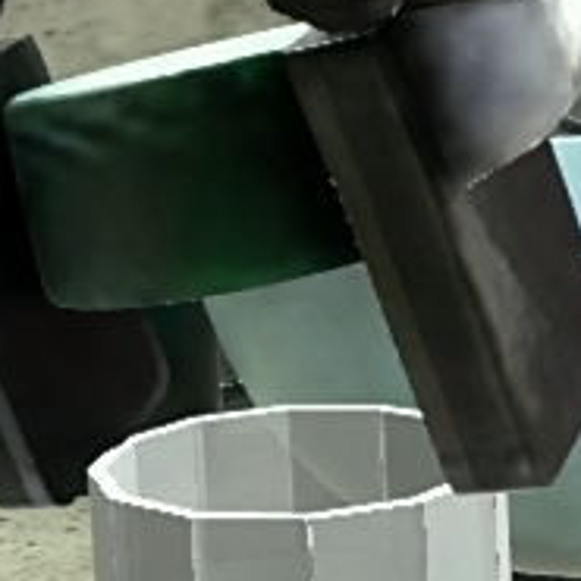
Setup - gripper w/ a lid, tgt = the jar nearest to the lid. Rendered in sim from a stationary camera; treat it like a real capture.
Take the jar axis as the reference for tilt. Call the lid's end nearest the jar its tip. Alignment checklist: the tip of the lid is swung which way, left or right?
right
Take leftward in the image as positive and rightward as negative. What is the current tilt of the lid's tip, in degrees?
-10°
